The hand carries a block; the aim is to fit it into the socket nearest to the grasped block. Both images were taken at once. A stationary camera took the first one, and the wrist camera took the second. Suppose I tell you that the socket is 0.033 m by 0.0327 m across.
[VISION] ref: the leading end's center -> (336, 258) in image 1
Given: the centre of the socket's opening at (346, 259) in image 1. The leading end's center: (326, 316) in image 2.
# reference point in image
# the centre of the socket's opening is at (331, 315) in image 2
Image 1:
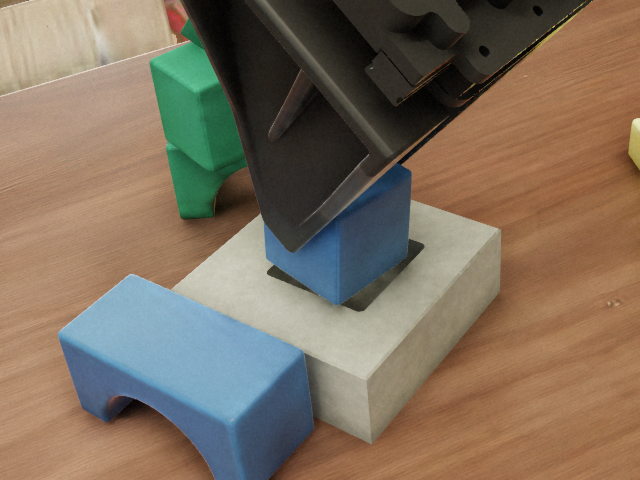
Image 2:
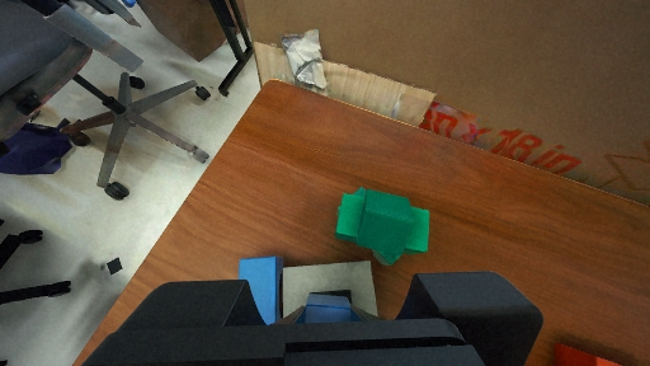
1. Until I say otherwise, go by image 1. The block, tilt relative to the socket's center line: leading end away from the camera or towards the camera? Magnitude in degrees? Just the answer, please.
2° away
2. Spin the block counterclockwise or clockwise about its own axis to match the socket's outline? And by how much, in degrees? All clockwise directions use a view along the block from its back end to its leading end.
9° counterclockwise
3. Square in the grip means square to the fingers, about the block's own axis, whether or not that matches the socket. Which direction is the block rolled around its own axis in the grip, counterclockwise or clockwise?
clockwise
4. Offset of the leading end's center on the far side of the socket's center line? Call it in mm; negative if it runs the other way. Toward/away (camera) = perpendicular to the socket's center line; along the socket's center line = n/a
-2.9
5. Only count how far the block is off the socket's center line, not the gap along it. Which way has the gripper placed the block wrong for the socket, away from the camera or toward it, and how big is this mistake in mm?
Toward the camera, 2.9 mm.
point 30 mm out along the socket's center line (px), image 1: (337, 170)
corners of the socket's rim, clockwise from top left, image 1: (264, 273), (332, 211), (427, 245), (361, 313)
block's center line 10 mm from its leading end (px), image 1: (336, 230)
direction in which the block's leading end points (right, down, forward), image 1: [0.01, 0.77, 0.64]
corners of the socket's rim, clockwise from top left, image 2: (308, 292), (351, 289), (357, 340), (310, 344)
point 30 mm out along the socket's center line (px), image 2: (332, 327)
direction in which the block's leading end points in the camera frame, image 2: [-0.01, 0.27, 0.96]
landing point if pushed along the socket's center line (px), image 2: (326, 315)
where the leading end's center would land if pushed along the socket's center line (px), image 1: (337, 266)
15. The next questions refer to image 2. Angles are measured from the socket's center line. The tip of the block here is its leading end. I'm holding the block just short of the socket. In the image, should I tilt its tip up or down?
Down
